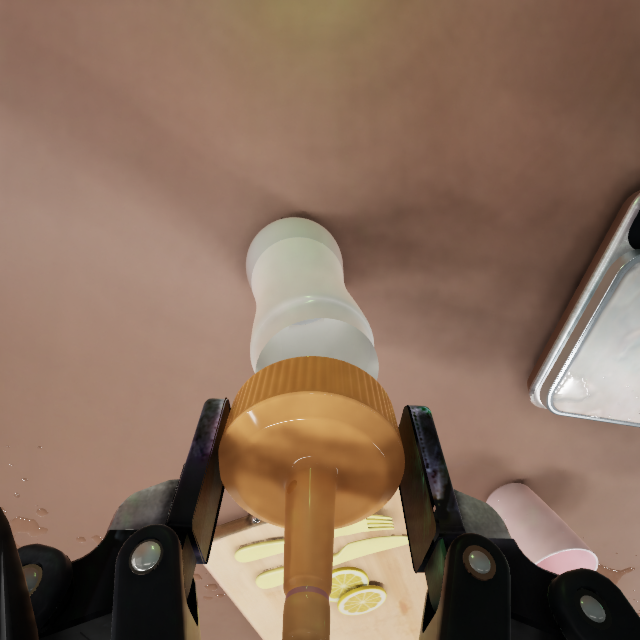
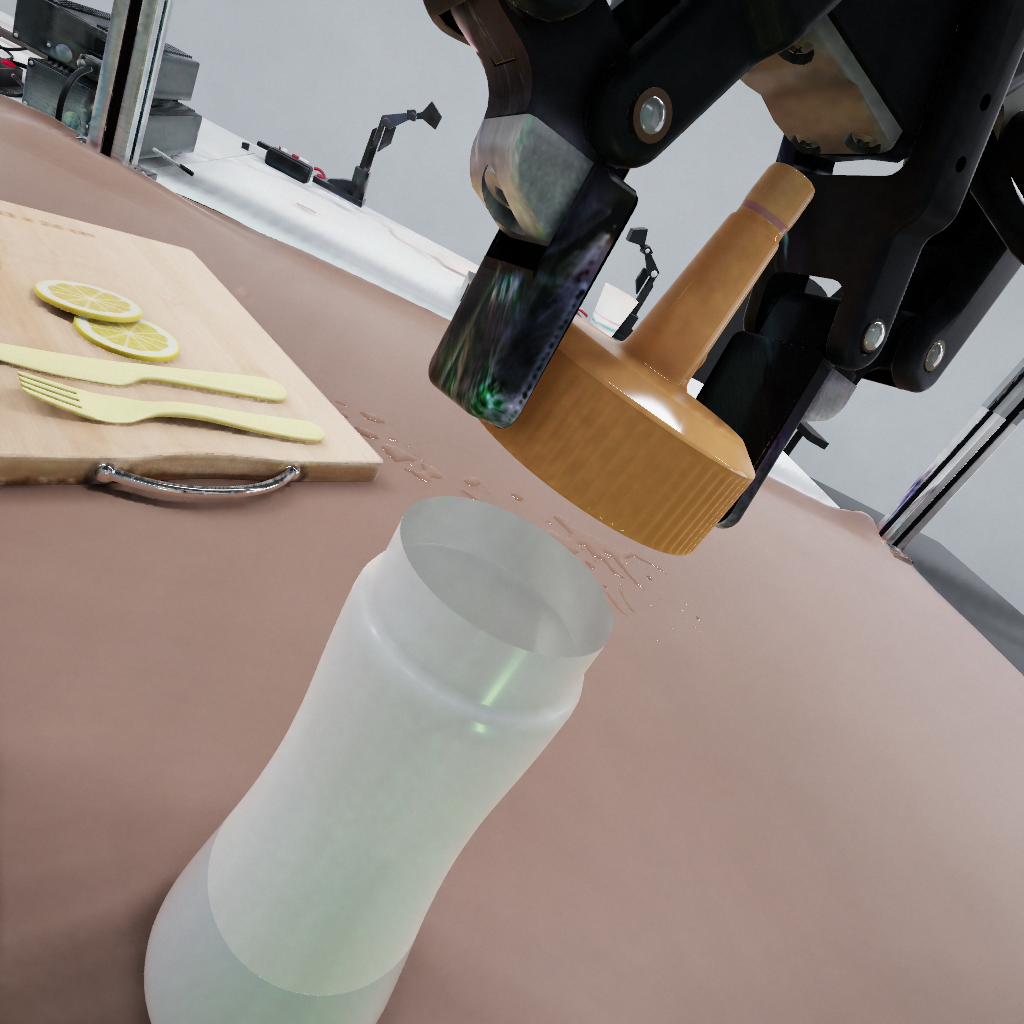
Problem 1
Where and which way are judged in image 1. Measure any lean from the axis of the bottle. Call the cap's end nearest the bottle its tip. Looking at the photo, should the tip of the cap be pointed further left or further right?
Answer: It should be pointed further left.
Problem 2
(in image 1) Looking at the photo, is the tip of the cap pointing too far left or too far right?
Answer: It's pointing too far right.
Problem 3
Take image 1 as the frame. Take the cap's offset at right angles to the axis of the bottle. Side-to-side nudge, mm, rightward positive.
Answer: 5 mm
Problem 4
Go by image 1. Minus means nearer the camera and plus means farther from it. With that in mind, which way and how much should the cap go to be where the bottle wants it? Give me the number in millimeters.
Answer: -3 mm
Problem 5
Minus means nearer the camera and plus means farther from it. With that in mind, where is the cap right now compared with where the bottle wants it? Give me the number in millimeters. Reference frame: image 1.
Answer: +3 mm
